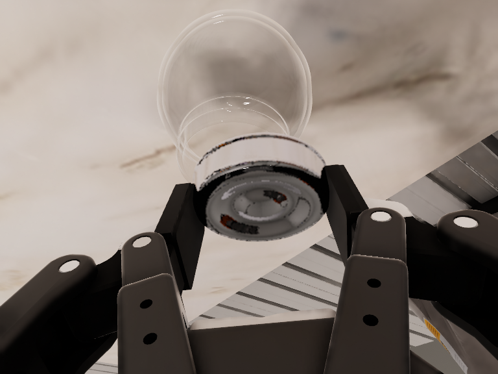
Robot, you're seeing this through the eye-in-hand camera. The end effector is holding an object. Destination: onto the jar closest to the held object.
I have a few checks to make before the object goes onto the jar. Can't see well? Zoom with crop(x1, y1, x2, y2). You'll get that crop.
crop(90, 20, 380, 310)
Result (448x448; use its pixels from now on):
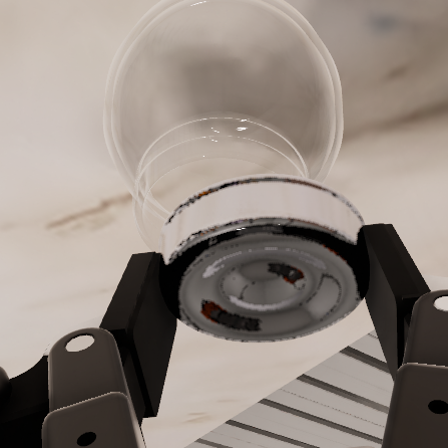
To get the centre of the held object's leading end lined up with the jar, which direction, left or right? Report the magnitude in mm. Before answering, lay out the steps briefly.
Leading end at [262, 247], jar at [222, 223]
Gap along the axis ≈ 9.7 mm
Pushed straight on, it lands at [261, 220]
Its miss has a component of 38.9 px right
Scale that way ≈ 3.72 px/mm
Offset = 38.9 / 3.72 = 10.5 mm
Answer: 10.5 mm left
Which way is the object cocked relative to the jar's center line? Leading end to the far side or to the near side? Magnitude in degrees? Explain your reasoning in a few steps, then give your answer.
If it were straight, the object would be seen about 48° from end-on
It's seen about 51° from end-on
Its back end leans 51 - 48 = 3° to the far side, so its leading end points to the near side
Answer: 3° to the near side
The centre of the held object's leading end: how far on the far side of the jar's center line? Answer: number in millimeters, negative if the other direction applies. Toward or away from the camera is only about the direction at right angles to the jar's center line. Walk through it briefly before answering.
Leading end at [262, 247], jar at [222, 223]
Gap along the axis ≈ 9.7 mm
Pushed straight on, it lands at [261, 220]
Its miss has a component of 2.0 px to the near side
Scale that way ≈ 2.64 px/mm
Offset = 2.0 / 2.64 = 0.8 mm
Answer: -0.8
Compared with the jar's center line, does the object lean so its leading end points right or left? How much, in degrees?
1° left
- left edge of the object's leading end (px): [159, 250]
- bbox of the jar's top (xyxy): [135, 153, 309, 278]
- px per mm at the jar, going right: 3.7
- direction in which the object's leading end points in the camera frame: [-0.04, -0.79, 0.61]
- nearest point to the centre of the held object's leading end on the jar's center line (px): [221, 250]
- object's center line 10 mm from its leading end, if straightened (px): [263, 278]
